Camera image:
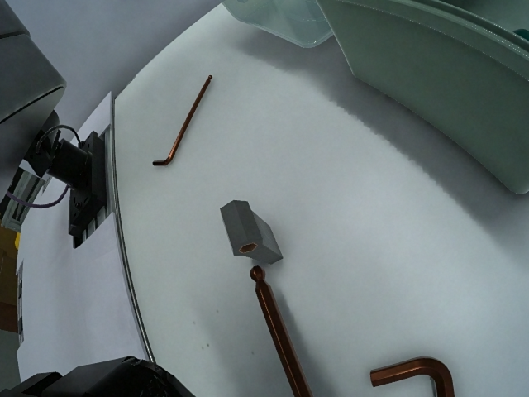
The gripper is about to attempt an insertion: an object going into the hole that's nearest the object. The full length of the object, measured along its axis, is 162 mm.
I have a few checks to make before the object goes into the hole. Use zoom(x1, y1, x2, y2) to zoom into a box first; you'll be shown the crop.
zoom(210, 230, 310, 330)
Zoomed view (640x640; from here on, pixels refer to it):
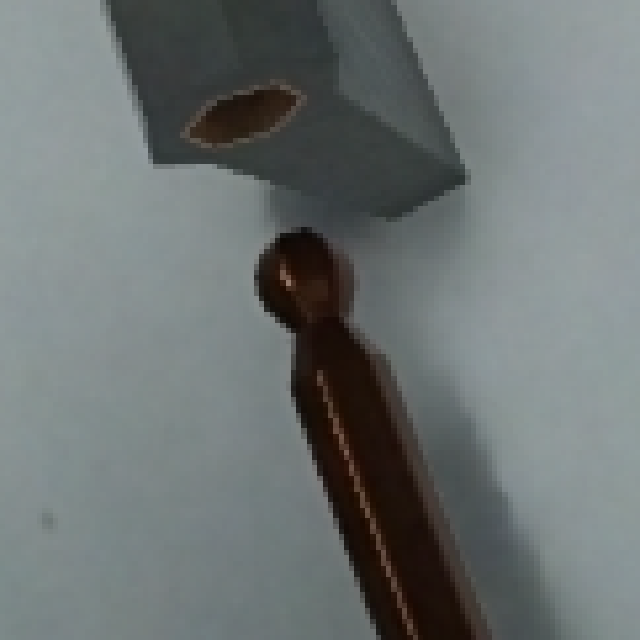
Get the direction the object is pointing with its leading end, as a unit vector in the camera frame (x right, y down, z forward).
[-0.32, -0.78, 0.53]
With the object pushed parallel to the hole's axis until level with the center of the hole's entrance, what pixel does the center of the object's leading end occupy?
[246, 115]
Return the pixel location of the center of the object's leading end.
[291, 238]
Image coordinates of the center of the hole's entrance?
[244, 116]
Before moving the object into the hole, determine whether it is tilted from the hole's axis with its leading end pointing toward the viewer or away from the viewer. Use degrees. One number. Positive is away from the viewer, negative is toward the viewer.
-1
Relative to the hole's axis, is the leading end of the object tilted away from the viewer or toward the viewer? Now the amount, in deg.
1 degree toward
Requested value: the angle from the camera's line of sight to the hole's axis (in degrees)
66
